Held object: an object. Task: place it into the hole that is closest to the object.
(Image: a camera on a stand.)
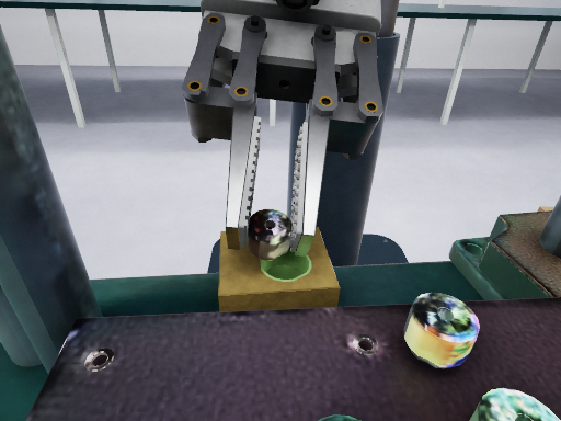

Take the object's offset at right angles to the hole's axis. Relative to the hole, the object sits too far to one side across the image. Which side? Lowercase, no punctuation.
left
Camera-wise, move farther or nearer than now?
Nearer
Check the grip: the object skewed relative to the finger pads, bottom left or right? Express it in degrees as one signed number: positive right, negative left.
0
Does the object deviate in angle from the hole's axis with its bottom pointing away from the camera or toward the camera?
Away
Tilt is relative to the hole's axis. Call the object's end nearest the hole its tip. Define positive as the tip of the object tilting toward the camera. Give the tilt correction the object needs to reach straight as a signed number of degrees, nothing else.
16
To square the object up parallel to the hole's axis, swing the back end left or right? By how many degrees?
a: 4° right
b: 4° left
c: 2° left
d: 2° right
b
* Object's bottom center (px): (267, 248)
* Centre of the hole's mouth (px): (285, 263)
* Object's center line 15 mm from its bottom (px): (270, 227)
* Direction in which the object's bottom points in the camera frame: [-0.10, 0.66, 0.74]
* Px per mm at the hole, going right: 2.3
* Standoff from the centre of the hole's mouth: 4 mm
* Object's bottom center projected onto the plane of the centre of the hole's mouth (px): (267, 255)
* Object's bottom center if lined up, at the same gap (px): (285, 255)
